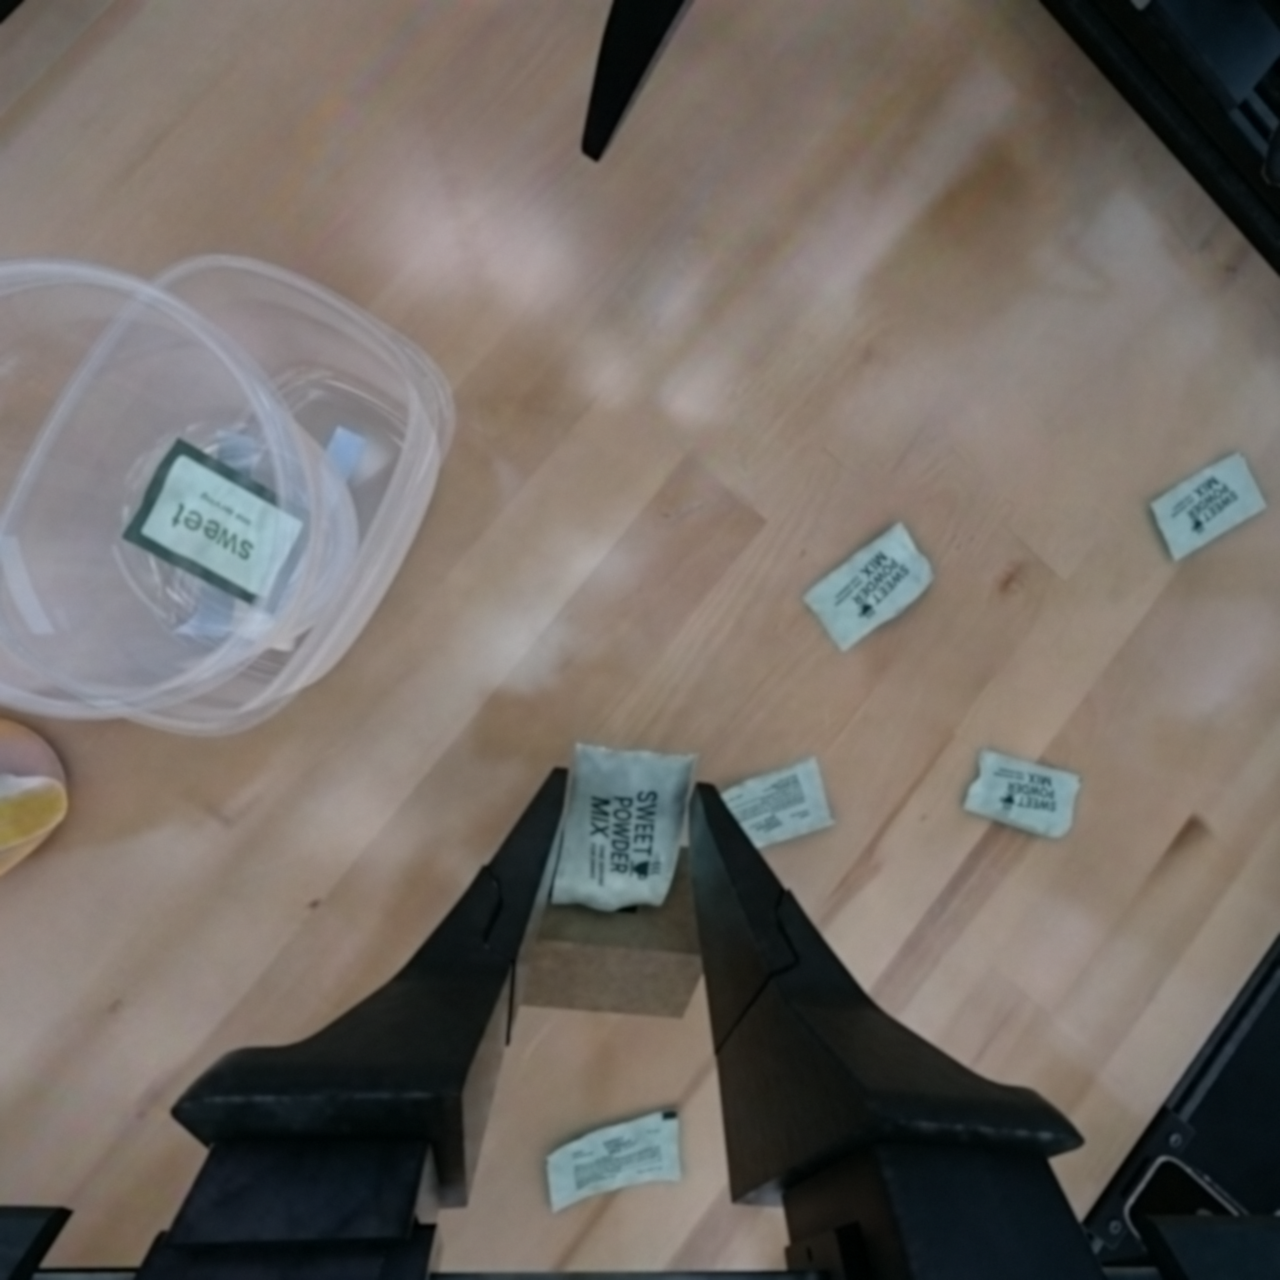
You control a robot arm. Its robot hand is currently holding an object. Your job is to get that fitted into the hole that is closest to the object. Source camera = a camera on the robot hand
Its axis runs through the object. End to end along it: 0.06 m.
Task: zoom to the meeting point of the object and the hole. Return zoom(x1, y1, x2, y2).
zoom(470, 720, 760, 1010)
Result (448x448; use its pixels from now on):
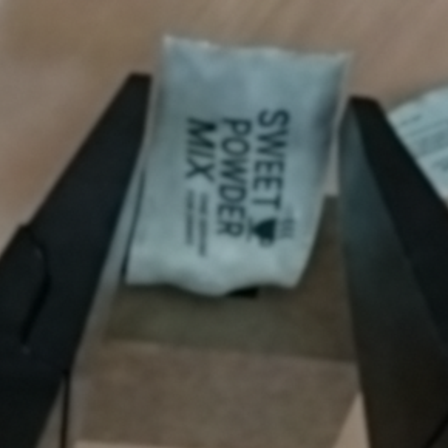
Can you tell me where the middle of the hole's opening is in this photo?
(181, 274)
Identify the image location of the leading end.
(210, 287)
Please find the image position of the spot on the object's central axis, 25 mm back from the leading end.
(230, 197)
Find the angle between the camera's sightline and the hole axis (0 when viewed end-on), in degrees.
35
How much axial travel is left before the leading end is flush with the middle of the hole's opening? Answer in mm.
1.4 mm
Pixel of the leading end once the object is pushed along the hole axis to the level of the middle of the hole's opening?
(209, 292)
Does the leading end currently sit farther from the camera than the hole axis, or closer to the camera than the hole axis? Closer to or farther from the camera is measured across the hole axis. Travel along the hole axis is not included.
Closer
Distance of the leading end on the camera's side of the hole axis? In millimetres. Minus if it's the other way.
2.0
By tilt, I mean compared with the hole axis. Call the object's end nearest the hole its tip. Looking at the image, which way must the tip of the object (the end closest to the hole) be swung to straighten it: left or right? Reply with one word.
left
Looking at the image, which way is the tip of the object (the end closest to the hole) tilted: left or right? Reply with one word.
right
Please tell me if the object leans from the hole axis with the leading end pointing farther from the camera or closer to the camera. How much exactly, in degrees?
1° closer
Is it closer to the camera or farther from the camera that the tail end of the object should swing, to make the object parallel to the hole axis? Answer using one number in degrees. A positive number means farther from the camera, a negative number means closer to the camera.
-1
